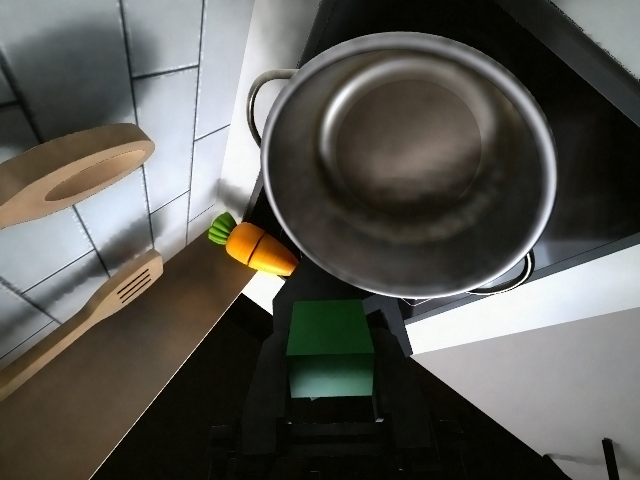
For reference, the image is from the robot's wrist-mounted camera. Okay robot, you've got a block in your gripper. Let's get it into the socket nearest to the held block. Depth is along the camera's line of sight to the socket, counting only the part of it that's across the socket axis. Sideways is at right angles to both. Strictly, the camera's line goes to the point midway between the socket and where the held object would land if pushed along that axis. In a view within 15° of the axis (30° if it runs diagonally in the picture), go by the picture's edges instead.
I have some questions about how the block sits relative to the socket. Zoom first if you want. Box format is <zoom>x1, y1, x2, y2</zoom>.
<zoom>160, 160, 410, 410</zoom>
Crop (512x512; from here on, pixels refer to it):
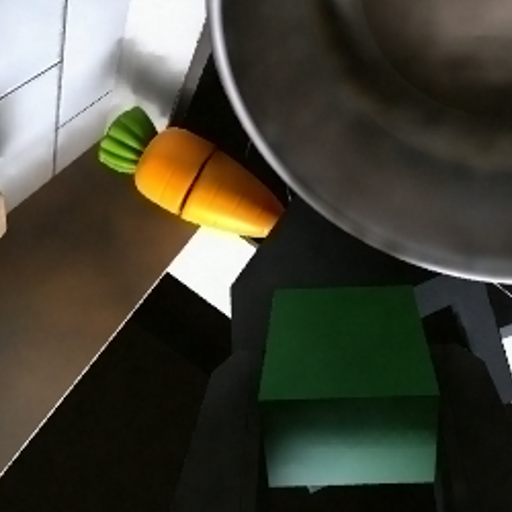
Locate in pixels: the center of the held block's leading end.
[344, 325]
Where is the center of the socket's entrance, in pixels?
[412, 362]
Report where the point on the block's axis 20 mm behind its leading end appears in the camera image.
[347, 381]
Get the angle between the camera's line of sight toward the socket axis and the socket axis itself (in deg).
47
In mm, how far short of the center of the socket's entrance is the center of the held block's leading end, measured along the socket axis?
7.3 mm
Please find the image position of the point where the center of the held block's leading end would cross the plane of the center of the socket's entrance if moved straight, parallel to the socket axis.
[338, 309]
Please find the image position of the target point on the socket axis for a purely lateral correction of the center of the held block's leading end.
[420, 379]
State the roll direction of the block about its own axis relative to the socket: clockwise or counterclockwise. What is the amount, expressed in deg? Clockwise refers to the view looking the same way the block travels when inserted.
18 degrees clockwise
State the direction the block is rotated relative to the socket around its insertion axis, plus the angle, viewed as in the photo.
clockwise, 18°
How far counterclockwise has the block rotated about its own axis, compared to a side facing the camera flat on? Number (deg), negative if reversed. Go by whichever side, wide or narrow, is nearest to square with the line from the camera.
-1
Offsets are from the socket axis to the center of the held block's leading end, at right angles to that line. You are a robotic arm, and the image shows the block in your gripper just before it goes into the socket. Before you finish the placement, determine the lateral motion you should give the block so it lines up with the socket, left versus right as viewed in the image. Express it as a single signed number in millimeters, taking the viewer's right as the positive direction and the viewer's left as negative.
+14.3 mm
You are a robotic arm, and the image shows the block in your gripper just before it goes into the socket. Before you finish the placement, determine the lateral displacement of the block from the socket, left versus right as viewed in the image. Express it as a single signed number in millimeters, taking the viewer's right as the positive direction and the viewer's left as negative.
-14.3 mm
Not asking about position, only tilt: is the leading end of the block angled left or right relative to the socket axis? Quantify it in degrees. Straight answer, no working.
11 degrees right
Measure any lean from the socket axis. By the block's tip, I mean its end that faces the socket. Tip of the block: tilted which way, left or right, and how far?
11° to the right
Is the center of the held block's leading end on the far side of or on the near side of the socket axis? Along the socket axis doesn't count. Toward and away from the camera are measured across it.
near side
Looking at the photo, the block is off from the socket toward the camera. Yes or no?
Yes
